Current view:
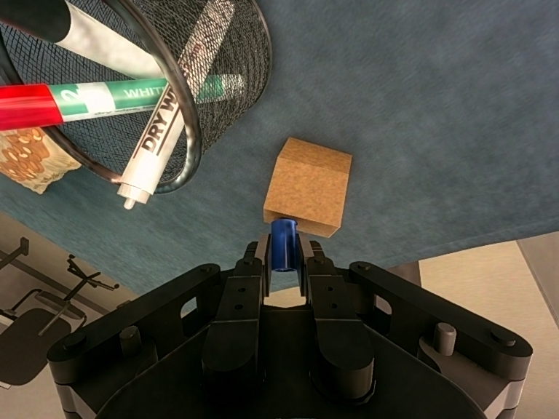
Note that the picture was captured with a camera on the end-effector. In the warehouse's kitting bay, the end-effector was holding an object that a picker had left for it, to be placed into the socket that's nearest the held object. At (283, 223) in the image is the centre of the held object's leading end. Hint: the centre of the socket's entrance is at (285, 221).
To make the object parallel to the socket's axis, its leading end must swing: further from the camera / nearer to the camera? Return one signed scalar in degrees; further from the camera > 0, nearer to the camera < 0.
-2
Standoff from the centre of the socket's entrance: 4 mm
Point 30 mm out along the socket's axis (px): (274, 264)
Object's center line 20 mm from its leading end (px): (284, 253)
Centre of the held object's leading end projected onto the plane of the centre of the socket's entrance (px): (284, 216)

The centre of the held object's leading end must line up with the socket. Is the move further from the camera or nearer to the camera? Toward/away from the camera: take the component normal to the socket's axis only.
Further
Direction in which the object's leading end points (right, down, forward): [-0.02, -0.93, 0.36]

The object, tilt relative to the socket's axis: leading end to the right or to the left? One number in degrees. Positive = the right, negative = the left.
-15

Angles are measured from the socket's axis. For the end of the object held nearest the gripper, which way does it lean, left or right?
right
